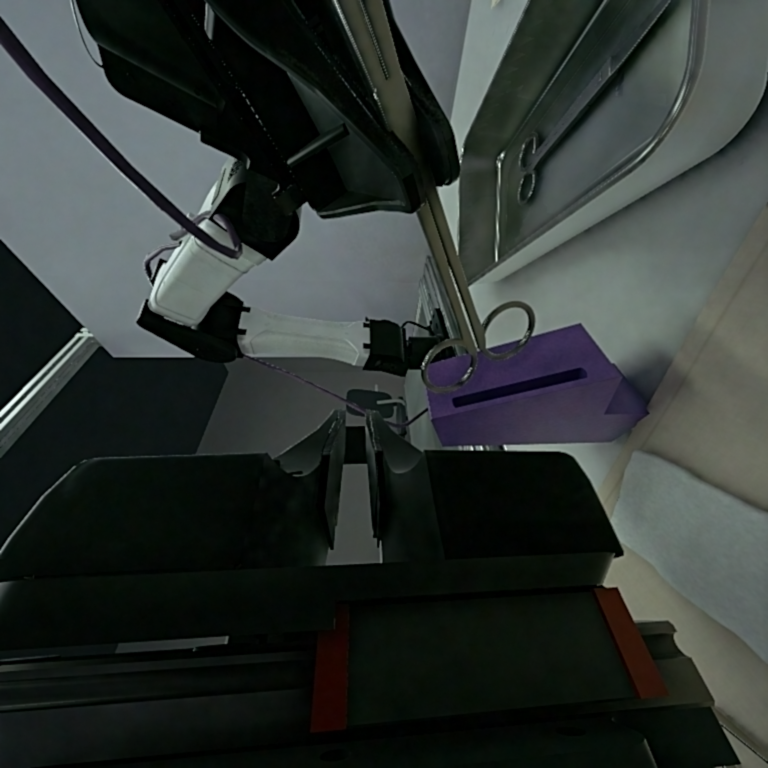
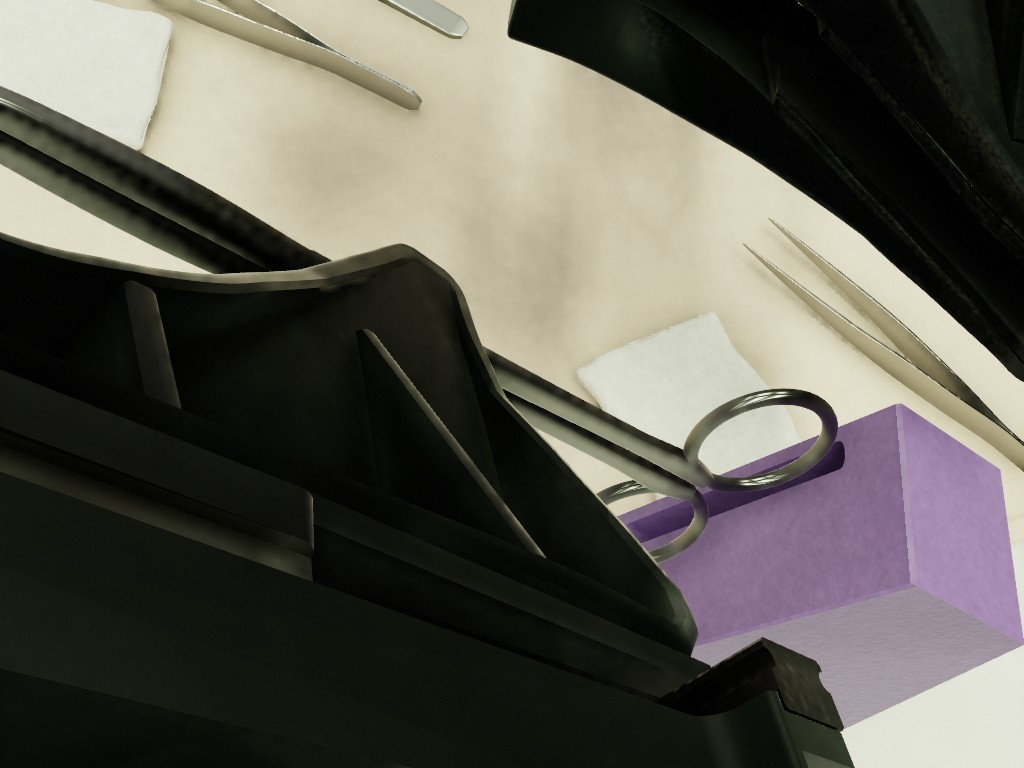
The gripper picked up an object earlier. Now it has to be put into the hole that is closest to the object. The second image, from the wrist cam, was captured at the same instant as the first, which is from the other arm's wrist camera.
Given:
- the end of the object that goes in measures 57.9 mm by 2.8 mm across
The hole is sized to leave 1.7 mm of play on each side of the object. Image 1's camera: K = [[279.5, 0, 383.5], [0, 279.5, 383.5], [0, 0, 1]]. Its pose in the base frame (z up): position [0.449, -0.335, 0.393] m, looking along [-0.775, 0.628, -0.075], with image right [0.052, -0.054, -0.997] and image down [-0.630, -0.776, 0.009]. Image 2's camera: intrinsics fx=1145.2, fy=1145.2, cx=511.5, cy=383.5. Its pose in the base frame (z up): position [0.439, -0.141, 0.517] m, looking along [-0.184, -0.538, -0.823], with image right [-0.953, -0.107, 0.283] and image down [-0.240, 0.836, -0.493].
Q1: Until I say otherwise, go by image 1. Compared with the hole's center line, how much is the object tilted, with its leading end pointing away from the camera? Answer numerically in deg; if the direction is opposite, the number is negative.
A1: -4
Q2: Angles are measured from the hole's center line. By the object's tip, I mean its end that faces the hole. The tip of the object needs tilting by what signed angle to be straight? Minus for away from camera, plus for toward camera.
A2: -4°
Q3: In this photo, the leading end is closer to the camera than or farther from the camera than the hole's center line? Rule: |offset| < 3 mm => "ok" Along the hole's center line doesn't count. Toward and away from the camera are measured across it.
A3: Farther
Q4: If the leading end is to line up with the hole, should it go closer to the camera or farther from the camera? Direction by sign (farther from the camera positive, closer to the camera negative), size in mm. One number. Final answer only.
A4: -6
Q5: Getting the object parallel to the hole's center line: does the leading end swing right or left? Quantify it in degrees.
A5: 9° left
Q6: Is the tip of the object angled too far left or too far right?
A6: Too far right
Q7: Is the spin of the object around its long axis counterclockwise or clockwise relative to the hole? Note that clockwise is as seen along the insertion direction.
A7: Counterclockwise
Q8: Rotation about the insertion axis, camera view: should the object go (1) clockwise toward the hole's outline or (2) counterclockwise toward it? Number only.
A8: 1
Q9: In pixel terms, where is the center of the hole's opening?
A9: (515, 388)
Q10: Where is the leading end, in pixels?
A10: (485, 371)
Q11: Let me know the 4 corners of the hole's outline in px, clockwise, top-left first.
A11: (451, 398), (582, 366), (589, 377), (453, 408)
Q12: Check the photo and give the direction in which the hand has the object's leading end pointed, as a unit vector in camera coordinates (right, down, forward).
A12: [0.46, 0.62, 0.64]
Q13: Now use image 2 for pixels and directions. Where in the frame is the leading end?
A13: (741, 509)
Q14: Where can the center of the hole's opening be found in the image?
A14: (723, 499)
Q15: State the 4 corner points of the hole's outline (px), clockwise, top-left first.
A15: (623, 525), (844, 438), (845, 467), (621, 550)
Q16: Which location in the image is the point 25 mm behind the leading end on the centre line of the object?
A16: (664, 469)
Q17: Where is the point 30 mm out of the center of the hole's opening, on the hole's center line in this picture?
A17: (620, 444)
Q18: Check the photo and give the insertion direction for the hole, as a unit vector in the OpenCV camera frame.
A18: [0.77, 0.41, 0.49]
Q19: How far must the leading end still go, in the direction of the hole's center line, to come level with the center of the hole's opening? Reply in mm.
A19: 8 mm
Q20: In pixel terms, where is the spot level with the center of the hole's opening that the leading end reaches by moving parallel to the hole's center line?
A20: (767, 522)
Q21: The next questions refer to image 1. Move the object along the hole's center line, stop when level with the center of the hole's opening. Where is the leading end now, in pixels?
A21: (486, 380)
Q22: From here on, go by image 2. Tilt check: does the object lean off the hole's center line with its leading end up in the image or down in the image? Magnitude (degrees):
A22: 0°
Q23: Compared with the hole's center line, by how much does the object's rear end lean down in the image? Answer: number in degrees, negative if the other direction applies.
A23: 0
